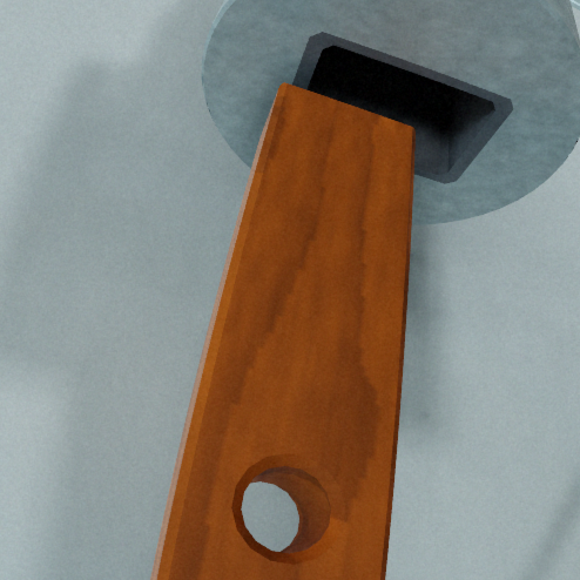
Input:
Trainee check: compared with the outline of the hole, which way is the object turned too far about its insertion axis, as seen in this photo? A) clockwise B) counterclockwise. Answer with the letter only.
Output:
A
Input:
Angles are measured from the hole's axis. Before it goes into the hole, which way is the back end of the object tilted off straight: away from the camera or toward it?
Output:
The back end is tilted 3° toward the camera.
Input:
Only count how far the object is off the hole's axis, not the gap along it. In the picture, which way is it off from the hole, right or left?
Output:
left
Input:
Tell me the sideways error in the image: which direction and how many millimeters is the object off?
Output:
Left, 6.0 mm
